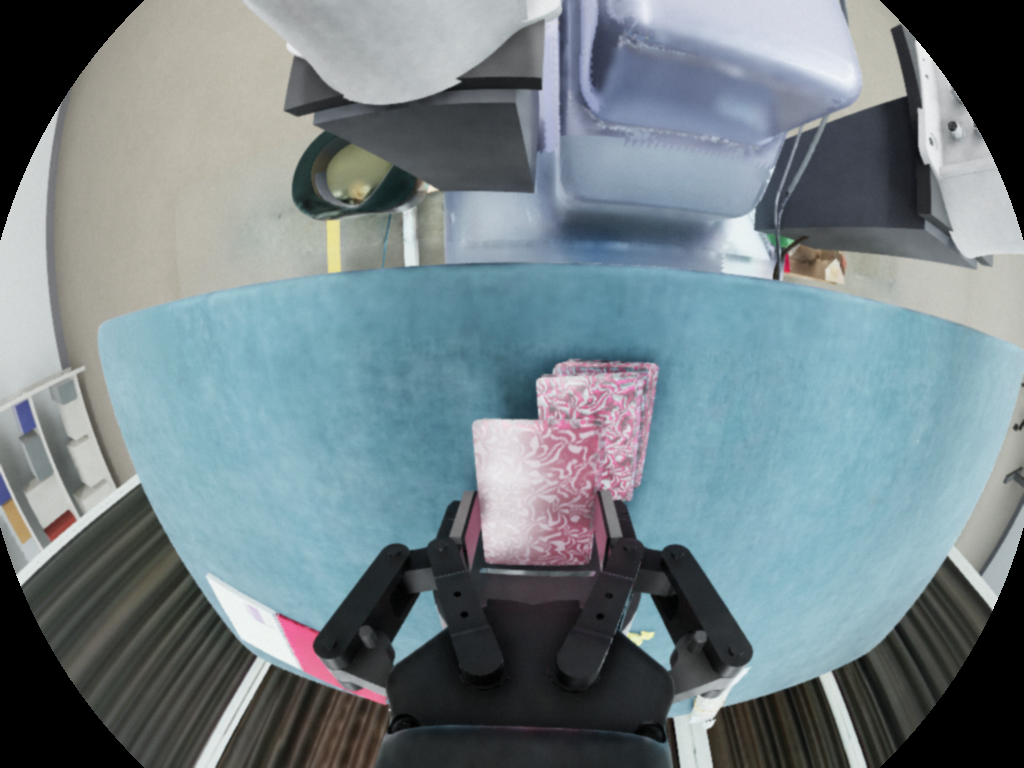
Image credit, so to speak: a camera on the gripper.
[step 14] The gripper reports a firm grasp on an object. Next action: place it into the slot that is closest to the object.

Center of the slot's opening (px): [537, 573]
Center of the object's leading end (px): [538, 565]
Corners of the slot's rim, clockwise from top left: [484, 568], [591, 571], [591, 575], [483, 572]
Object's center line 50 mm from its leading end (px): [539, 494]
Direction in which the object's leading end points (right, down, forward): [0.02, 0.95, 0.31]
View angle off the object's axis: 44 degrees
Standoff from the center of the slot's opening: 3.3 mm
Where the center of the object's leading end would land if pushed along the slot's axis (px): [537, 568]

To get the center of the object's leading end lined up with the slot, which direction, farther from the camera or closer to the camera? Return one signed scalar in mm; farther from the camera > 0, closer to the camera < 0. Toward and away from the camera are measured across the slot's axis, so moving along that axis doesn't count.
-3.5

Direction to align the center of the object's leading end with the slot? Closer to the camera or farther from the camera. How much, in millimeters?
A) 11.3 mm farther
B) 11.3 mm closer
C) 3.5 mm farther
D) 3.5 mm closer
D

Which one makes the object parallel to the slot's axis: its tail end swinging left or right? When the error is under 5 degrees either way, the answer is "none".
none

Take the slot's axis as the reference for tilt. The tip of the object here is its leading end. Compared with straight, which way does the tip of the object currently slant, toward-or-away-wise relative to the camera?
Toward the camera

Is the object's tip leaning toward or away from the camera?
It's leaning toward the camera.

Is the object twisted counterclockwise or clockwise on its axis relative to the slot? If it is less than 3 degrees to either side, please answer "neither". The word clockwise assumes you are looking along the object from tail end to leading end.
neither
